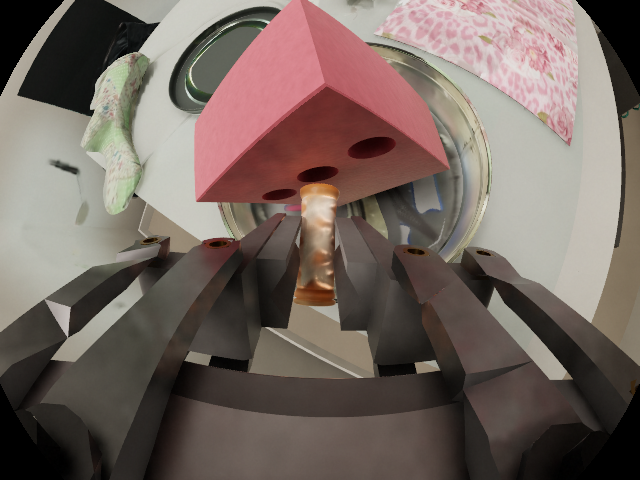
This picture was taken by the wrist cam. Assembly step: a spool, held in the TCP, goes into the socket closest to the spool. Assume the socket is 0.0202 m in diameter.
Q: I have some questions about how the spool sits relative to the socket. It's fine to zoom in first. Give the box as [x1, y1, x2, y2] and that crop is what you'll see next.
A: [260, 130, 470, 340]
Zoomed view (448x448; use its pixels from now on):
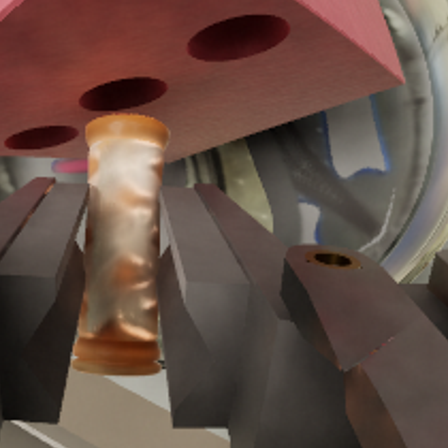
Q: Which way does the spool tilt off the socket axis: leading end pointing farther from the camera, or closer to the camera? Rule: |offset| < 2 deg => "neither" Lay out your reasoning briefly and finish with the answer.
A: If it were straight, the spool would be seen about 74° from end-on
It's seen about 69° from end-on
Its rear end leans 74 - 69 = 5° closer to the camera, so its leading end points farther from the camera
=> farther
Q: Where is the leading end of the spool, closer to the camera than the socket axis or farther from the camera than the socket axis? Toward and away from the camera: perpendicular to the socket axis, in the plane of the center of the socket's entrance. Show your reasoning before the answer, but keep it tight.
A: Leading end at (127, 128), socket at (123, 95)
Gap along the axis ≈ 6.0 mm
Pushed straight in, it lands at (123, 104)
Its miss has a component of 9.1 px farther from the camera
Scale that way ≈ 1.41 px/mm
Offset = 9.1 / 1.41 = 6.5 mm
=> farther
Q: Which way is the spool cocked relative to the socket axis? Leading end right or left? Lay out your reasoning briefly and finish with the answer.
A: Leading end at (127, 128)
50 mm back along its center line: (117, 347)
If it were straight, that would be at (166, 342)
The difference has a component of 48.4 px left
At about 4.5 px/mm, that's 48.4 / 4.5 = 10.8 mm
Its rear end leans asin(10.8 / 50) = 12° that way, so its leading end points right
=> right
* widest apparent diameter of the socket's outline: 91 px
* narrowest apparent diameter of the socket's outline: 30 px
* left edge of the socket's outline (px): (78, 104)
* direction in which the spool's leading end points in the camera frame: [0.05, -0.99, 0.15]
